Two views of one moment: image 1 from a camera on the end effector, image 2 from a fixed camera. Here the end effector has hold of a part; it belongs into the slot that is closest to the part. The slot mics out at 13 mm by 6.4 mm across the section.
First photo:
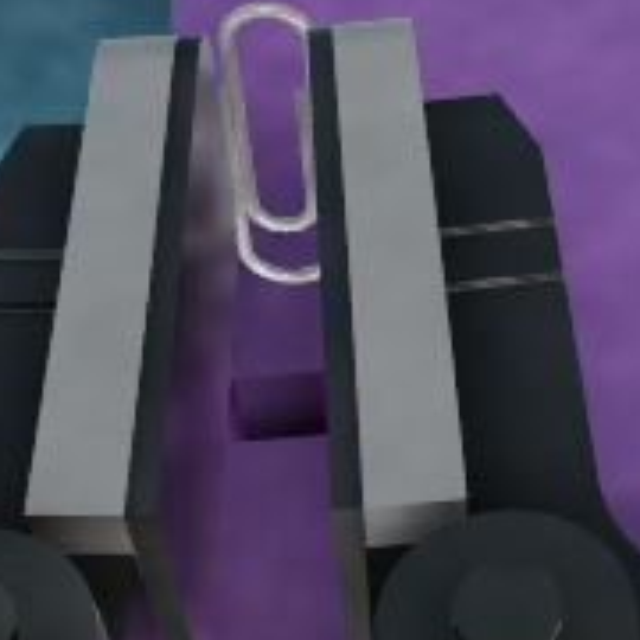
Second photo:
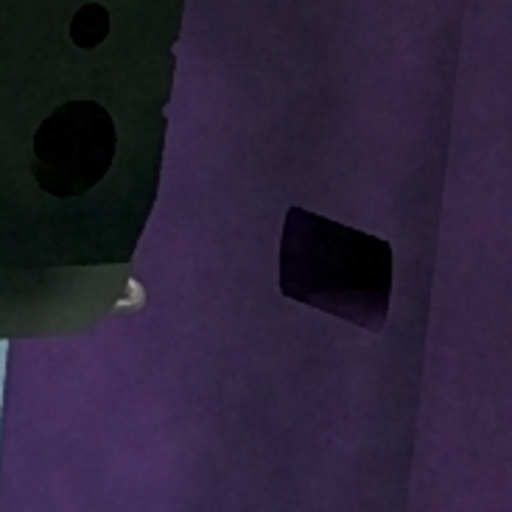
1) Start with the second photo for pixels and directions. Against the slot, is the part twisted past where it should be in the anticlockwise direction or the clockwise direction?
clockwise
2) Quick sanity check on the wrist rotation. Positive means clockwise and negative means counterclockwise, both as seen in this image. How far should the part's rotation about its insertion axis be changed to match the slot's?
-8.1°
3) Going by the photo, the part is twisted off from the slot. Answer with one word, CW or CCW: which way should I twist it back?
CCW
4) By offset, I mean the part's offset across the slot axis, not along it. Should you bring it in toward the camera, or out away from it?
In toward the camera
